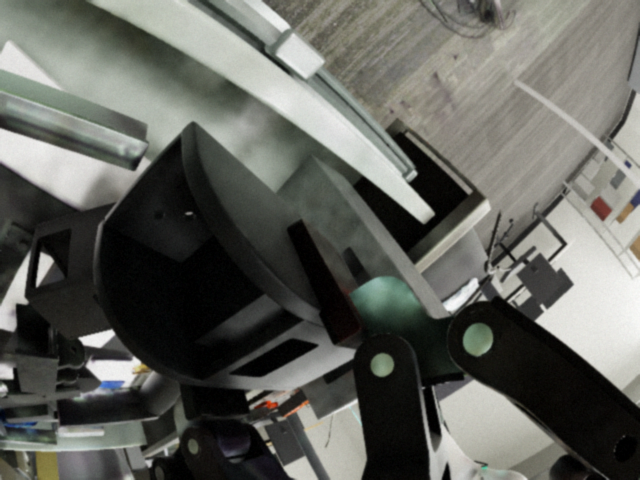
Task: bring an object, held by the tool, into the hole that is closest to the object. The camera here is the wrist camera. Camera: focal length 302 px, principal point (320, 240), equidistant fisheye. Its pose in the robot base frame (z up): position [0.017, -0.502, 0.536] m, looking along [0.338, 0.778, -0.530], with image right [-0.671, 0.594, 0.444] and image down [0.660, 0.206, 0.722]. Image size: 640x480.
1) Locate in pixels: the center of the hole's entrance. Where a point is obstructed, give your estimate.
(338, 317)

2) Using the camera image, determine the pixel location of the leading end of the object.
(315, 319)

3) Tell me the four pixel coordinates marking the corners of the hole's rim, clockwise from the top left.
(286, 304), (349, 245), (406, 331), (327, 385)

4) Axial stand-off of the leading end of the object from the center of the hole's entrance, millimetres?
19 mm

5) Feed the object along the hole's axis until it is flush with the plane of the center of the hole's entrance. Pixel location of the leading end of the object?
(340, 319)

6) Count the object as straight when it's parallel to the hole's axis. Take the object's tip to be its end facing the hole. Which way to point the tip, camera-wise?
Toward the camera.

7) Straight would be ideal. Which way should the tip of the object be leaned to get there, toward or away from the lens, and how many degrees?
Toward the lens, 7.9°

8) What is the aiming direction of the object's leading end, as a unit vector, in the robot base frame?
[0.22, 0.97, 0.09]

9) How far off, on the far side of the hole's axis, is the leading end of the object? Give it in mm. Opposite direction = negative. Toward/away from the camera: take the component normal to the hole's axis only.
-1

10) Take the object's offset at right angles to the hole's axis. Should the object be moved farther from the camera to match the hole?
Yes

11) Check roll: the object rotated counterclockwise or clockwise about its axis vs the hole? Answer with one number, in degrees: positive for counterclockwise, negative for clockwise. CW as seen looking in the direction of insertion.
-2.2

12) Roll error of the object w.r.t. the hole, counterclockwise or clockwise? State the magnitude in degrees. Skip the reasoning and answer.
Clockwise, 2.2°

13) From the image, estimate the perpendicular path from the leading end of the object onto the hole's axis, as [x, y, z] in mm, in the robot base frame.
[0.4, 0.0, -1.3]

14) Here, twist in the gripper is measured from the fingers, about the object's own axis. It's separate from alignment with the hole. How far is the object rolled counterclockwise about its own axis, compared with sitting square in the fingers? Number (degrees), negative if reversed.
-0.3

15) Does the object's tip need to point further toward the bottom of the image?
No

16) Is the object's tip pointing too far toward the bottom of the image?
Yes
